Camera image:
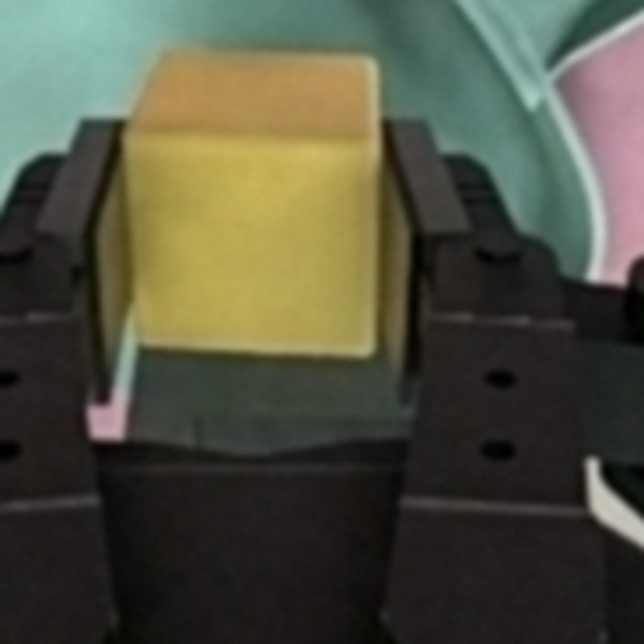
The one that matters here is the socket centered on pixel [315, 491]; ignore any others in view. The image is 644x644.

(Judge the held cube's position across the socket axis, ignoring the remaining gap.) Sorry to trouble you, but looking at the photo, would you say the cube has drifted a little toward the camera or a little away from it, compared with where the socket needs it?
away
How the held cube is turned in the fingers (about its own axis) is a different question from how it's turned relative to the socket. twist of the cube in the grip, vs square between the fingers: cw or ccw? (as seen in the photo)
cw
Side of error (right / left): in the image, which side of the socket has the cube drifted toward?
Left
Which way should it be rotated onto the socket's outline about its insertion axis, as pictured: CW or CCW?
CCW
